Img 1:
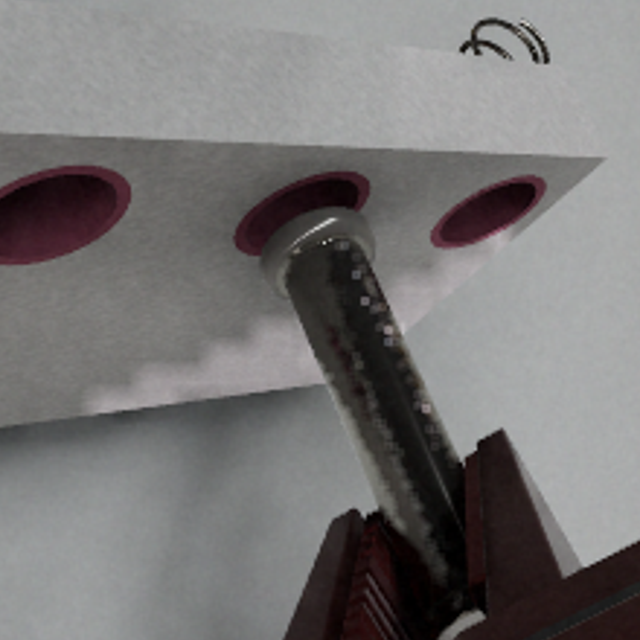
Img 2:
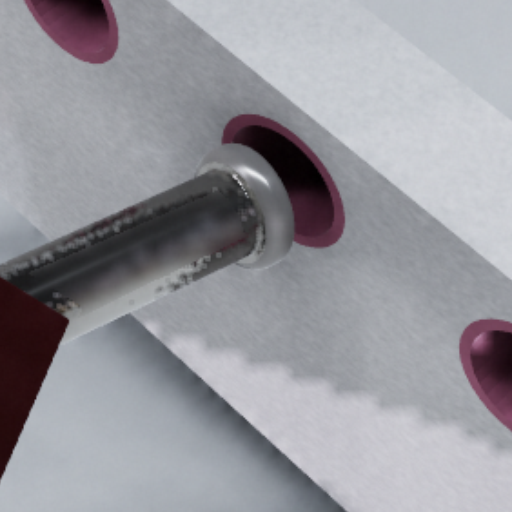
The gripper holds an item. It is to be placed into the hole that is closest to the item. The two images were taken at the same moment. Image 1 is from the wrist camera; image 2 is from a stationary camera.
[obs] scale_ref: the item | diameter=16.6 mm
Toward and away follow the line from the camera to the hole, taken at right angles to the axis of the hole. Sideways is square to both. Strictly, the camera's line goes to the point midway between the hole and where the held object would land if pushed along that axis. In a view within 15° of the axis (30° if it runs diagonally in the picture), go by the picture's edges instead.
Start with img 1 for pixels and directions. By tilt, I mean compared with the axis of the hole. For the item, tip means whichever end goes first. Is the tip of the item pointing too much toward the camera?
No
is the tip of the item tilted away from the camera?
yes
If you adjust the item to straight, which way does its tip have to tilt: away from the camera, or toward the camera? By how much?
Toward the camera, 13.2 degrees
